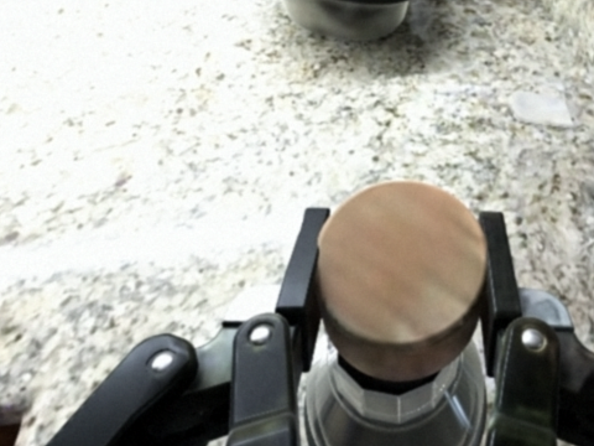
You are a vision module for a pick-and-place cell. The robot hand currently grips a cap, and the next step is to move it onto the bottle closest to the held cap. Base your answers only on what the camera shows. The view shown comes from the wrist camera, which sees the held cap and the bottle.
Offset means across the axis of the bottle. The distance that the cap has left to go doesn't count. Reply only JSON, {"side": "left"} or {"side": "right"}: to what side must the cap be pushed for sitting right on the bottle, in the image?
{"side": "left"}
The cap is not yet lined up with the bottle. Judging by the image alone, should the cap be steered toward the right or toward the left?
Toward the left
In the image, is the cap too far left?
No
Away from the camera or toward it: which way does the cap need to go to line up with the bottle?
toward
